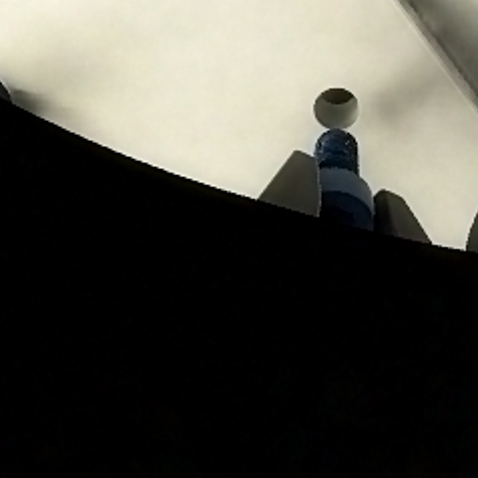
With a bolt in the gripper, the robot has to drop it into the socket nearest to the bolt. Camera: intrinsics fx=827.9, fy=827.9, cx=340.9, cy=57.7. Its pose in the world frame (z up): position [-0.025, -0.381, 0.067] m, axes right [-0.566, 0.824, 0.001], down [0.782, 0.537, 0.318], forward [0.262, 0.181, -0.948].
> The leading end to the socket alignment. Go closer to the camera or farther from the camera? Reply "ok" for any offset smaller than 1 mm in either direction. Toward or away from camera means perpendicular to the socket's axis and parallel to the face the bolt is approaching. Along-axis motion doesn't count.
Closer
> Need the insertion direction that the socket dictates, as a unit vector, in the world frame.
[0.00, 0.00, -1.00]
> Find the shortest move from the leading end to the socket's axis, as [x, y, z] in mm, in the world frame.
[-2.8, -1.9, 0.0]
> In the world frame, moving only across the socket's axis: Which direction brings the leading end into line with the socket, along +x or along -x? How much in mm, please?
-x, 3 mm
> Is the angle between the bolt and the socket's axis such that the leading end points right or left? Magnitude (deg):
0°
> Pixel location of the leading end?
(336, 147)
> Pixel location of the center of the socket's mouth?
(336, 109)
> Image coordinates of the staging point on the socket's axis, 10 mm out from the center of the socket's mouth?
(336, 129)
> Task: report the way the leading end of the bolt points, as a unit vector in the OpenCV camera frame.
[0.01, -0.34, 0.94]
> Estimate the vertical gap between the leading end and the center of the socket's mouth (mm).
11 mm
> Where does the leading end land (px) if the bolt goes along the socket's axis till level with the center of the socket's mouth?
(336, 125)
